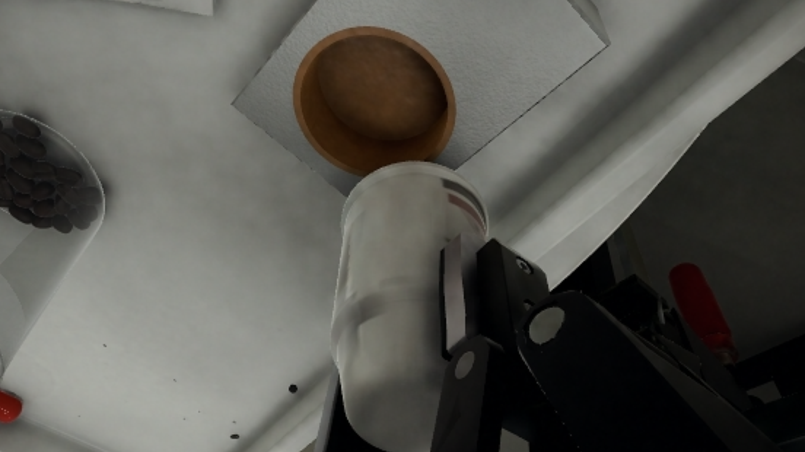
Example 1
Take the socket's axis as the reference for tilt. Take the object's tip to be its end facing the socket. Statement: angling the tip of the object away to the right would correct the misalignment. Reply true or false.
true

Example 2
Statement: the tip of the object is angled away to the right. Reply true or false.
false

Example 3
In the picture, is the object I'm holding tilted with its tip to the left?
Yes

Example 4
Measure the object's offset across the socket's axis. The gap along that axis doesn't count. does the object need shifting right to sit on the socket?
no

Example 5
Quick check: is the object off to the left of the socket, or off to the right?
It's off to the right.

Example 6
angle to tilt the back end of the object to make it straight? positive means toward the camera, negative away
-5°

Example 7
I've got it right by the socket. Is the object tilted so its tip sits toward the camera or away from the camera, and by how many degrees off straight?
Tip away from the camera, 5°

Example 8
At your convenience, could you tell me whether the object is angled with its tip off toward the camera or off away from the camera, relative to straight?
Away

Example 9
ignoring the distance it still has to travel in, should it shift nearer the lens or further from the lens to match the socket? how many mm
nearer the lens, 22.8 mm

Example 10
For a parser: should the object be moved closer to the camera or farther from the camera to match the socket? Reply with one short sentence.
It should be moved closer to the camera.
